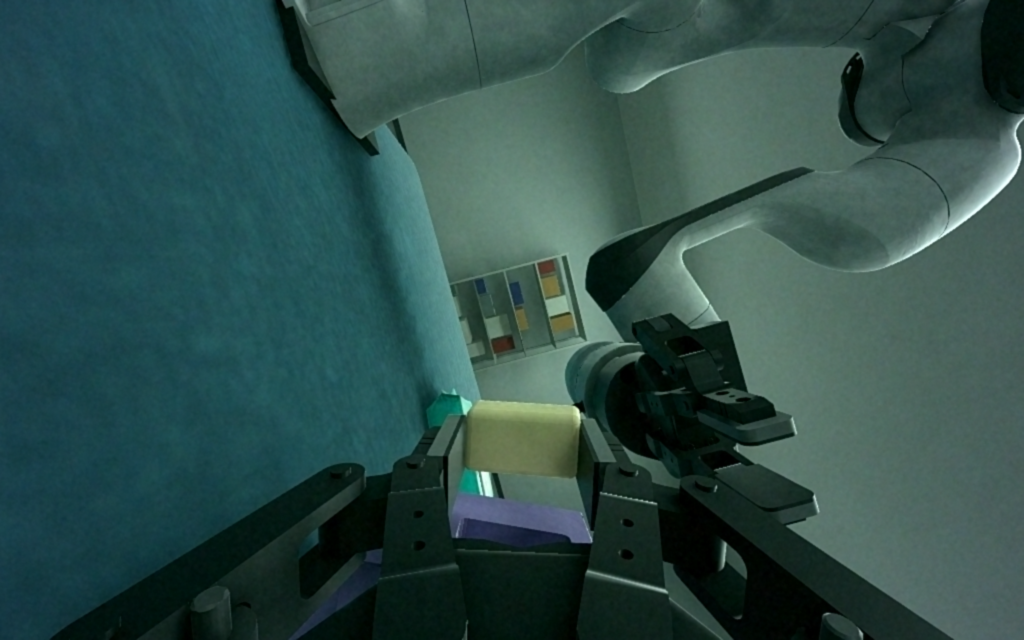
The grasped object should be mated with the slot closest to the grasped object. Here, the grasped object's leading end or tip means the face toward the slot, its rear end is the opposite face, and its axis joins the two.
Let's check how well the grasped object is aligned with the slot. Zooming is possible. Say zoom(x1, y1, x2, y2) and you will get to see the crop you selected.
zoom(370, 390, 600, 620)
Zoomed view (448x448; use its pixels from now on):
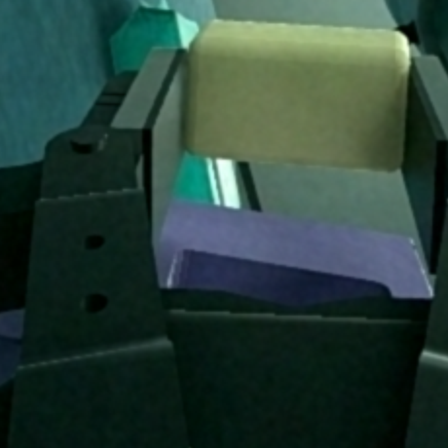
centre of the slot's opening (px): [283, 286]
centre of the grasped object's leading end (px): [294, 151]
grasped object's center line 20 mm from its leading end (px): [295, 55]
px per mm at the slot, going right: 5.0
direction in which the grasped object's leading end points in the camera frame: [-0.01, 0.99, 0.10]
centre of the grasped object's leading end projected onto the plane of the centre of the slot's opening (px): [272, 285]

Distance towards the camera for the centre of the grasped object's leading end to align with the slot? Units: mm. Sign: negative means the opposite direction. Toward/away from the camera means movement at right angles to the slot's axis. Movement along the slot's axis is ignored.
-0.3

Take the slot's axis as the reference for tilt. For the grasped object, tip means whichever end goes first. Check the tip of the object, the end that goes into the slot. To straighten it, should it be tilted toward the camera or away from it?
Toward the camera

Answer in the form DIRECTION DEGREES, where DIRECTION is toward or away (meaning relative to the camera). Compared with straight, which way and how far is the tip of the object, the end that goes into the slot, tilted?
away 9

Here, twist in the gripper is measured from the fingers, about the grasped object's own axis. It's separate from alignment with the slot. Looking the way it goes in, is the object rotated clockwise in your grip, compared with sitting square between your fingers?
Yes

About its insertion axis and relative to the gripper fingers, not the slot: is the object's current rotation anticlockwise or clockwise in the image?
clockwise

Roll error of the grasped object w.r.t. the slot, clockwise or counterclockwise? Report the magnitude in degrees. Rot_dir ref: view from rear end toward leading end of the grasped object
clockwise, 7 deg

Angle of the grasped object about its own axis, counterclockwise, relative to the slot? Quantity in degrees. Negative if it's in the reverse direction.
-7

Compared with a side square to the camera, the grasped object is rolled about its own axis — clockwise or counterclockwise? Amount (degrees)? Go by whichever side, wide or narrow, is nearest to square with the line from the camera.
clockwise, 6 deg

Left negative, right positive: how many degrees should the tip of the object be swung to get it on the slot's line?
-8°

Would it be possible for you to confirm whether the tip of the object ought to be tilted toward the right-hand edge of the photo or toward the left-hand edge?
It ought to be tilted toward the left-hand edge.

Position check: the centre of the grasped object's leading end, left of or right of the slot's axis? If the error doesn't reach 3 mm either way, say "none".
none

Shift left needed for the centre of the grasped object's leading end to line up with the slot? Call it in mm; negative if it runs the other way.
-2.2
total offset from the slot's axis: 2.2 mm
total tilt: 12 deg
